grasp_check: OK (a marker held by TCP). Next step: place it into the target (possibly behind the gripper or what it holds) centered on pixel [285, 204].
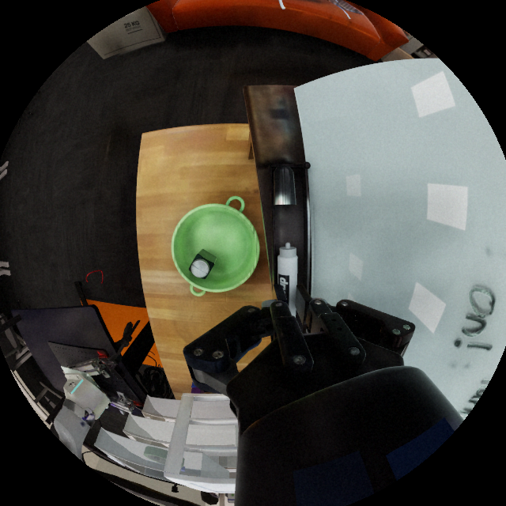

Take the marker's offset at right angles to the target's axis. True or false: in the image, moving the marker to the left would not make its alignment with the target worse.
True
